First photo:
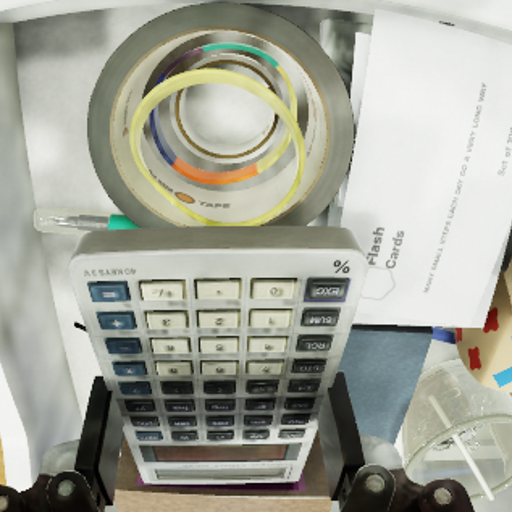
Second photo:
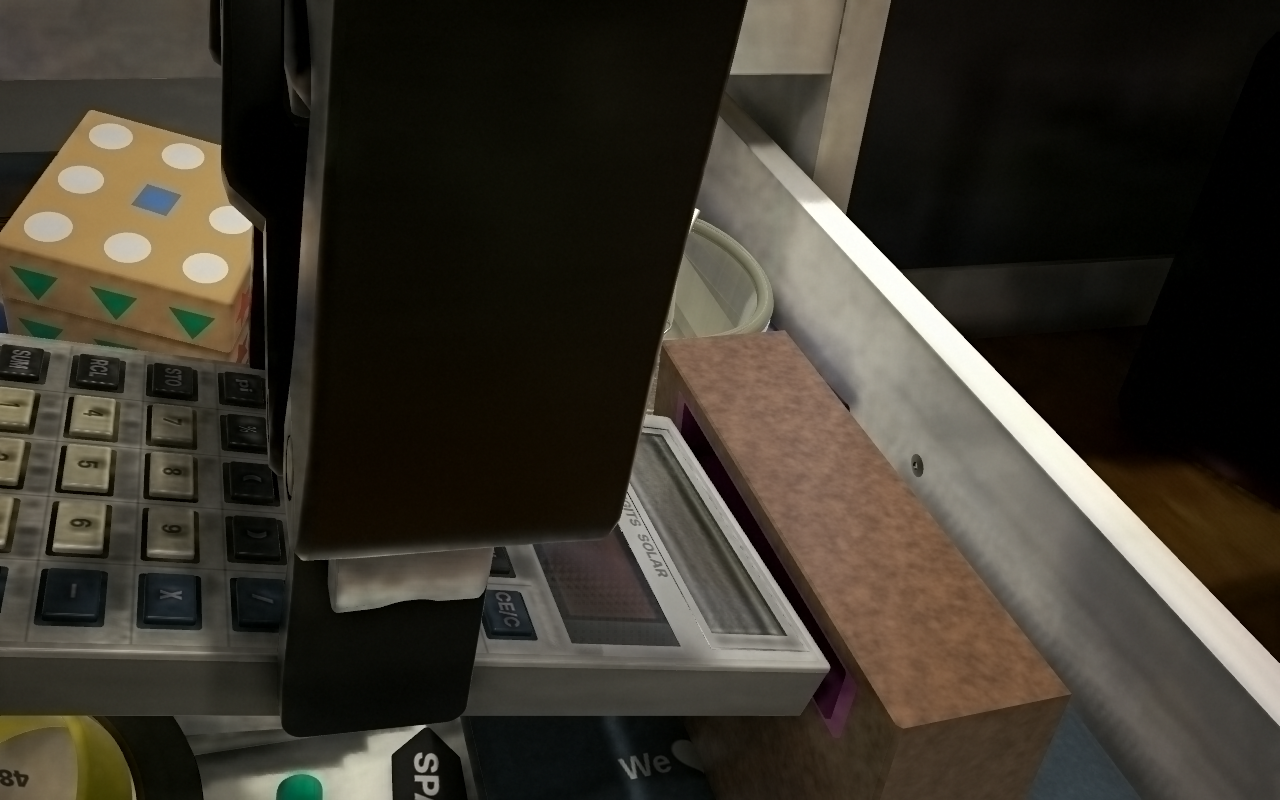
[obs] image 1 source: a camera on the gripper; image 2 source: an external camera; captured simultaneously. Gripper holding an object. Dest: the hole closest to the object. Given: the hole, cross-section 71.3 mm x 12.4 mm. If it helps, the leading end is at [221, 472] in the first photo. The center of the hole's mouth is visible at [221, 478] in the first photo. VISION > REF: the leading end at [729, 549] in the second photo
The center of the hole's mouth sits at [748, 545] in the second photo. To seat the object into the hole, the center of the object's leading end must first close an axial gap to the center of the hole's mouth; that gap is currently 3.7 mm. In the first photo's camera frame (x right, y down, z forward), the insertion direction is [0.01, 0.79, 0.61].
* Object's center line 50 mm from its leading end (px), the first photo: [220, 419]
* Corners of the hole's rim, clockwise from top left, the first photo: [147, 464], [296, 469], [298, 490], [143, 484]
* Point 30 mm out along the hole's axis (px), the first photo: [221, 435]
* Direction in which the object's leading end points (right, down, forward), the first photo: [0.02, 0.61, 0.79]
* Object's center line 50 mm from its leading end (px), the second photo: [448, 529]
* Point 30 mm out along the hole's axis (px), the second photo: [581, 569]
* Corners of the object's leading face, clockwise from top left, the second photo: [670, 416], [832, 666], [804, 721], [652, 463]
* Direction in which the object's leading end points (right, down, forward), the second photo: [0.89, 0.12, 0.43]
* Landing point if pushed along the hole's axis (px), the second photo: [748, 547]
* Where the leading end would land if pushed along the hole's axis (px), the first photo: [221, 477]
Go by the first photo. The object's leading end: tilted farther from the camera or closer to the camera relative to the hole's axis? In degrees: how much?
Farther, 15 degrees
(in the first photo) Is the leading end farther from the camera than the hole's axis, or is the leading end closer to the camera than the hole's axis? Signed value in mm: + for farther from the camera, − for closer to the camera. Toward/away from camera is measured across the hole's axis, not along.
0.2
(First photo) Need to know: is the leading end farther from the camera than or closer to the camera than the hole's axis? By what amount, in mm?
Farther, 0.2 mm
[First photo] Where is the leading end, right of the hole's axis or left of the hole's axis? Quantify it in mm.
Left, 0.2 mm
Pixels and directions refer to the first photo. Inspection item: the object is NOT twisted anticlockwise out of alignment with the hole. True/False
False
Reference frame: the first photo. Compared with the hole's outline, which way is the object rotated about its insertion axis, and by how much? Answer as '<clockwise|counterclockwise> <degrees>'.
counterclockwise 3
